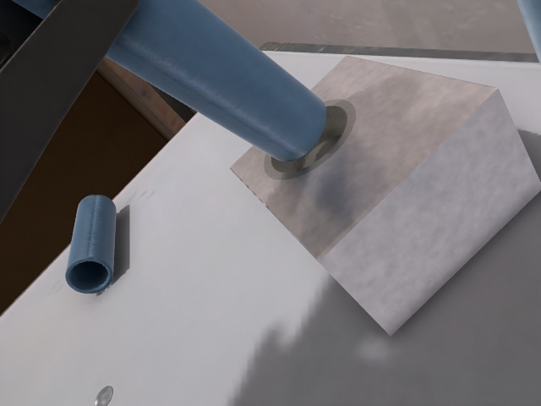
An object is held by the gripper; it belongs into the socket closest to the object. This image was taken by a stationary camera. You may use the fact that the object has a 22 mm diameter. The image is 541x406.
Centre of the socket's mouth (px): (307, 138)
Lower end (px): (296, 128)
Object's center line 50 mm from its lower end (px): (158, 31)
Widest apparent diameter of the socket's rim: 91 px
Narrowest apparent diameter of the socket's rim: 44 px
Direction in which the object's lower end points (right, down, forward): [0.67, 0.33, 0.66]
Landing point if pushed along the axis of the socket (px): (306, 140)
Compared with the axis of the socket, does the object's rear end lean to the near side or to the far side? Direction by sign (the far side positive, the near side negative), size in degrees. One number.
-14
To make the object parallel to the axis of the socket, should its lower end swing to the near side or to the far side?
Near side
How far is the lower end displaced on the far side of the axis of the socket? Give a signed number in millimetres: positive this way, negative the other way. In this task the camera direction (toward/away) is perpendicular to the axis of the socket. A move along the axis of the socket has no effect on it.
-0.8
